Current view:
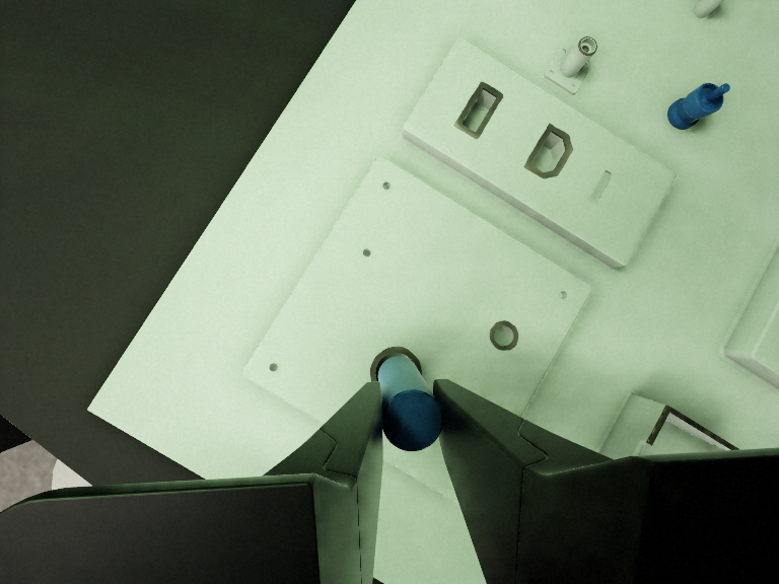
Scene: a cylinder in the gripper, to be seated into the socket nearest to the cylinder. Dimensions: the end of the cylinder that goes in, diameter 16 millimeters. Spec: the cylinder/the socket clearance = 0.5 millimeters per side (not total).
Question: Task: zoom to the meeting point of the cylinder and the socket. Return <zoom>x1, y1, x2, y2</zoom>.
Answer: <zoom>340, 330, 460, 450</zoom>
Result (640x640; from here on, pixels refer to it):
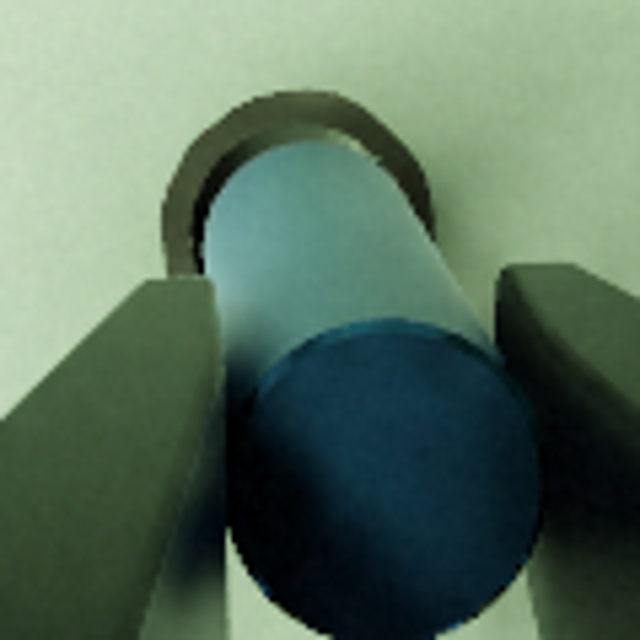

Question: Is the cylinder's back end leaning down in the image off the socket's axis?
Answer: yes

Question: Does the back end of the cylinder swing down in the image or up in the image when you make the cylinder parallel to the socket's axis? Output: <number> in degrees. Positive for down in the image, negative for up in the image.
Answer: -2

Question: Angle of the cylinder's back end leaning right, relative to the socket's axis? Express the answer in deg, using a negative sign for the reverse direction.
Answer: 0
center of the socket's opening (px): [298, 233]
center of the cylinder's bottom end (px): [310, 246]
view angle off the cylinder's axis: 14°

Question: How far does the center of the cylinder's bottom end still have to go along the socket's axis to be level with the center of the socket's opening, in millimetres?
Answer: Can't tell exactly when looking along the axis: about 0 to 10 mm. A look from the side would help.
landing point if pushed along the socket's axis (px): [301, 226]
